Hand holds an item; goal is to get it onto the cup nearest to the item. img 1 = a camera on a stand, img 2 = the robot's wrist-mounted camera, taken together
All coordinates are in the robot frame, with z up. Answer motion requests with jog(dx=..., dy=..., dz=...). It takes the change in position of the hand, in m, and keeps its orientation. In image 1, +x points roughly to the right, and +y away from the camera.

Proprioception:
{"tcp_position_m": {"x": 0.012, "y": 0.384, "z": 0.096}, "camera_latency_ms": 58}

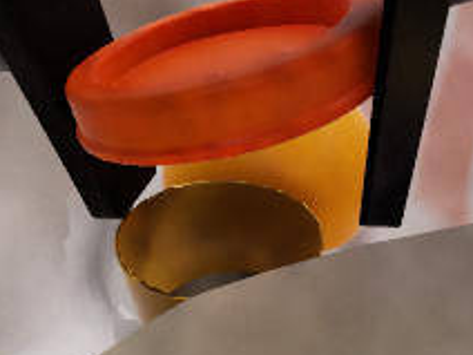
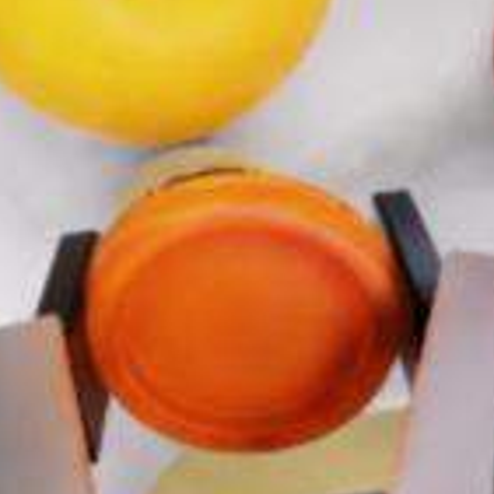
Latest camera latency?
58 ms
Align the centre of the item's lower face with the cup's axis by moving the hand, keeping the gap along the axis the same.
jog(dx=-0.002, dy=-0.004, dz=0.000)
